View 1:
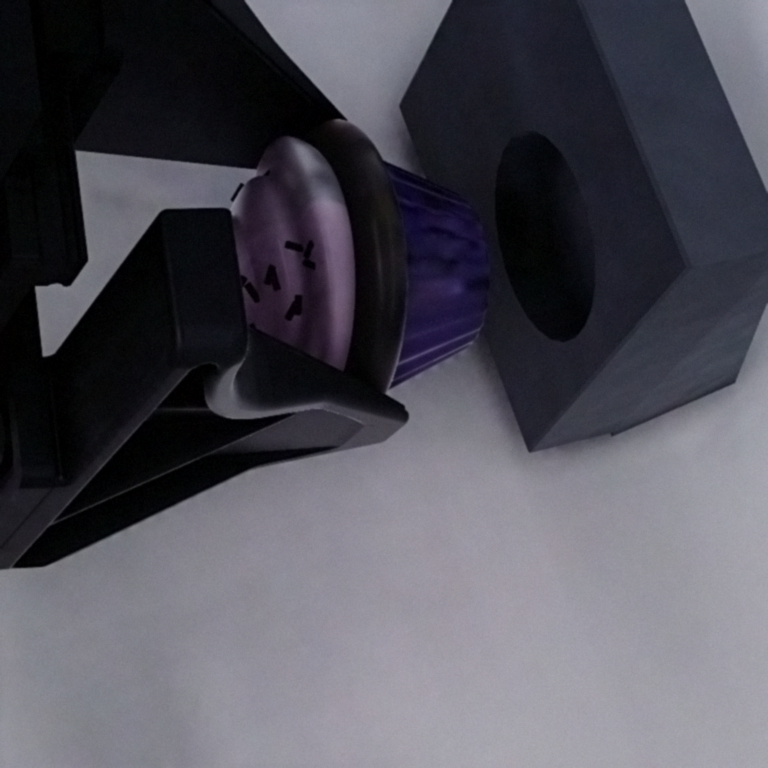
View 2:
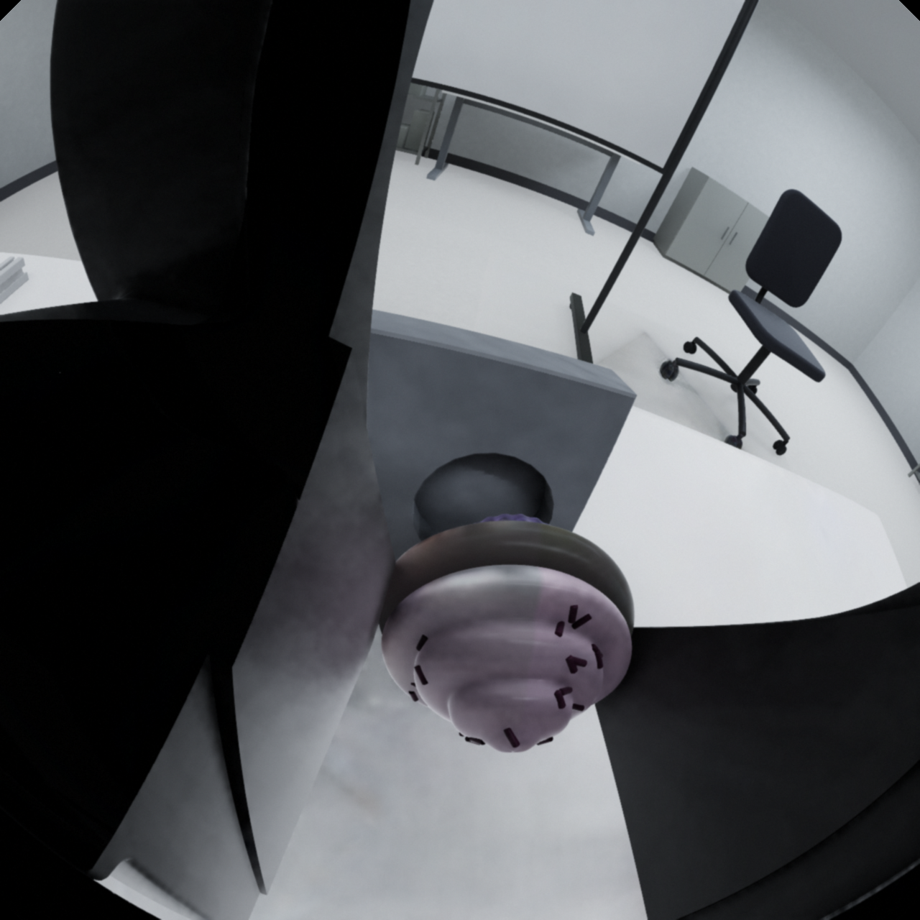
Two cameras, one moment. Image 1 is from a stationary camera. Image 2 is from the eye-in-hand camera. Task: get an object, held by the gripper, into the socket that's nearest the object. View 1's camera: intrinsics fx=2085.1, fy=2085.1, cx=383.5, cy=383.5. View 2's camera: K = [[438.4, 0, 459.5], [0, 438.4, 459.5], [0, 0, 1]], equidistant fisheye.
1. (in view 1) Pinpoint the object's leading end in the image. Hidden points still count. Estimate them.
(461, 272)
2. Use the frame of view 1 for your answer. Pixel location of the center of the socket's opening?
(543, 236)
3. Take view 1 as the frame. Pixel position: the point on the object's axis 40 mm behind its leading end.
(258, 279)
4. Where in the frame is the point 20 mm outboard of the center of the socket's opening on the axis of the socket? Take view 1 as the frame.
(449, 256)
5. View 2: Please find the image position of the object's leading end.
(509, 559)
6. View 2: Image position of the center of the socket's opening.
(483, 514)
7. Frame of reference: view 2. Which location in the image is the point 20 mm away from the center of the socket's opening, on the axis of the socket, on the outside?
(490, 563)
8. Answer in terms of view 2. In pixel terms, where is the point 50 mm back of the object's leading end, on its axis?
(512, 737)
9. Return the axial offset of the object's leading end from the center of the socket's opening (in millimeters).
19.6 mm
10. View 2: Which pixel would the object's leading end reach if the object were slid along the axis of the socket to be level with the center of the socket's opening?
(500, 512)
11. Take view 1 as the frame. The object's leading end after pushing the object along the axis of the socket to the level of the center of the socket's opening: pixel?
(554, 252)
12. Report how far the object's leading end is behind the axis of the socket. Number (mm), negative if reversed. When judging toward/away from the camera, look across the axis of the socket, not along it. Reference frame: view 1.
-3.4
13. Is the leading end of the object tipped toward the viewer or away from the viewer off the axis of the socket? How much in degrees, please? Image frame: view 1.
Away, 1°
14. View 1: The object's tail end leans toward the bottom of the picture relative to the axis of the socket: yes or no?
No
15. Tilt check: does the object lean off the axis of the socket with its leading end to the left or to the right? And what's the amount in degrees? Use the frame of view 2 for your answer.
Right, 6°
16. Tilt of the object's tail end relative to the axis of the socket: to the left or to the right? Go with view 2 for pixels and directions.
Left
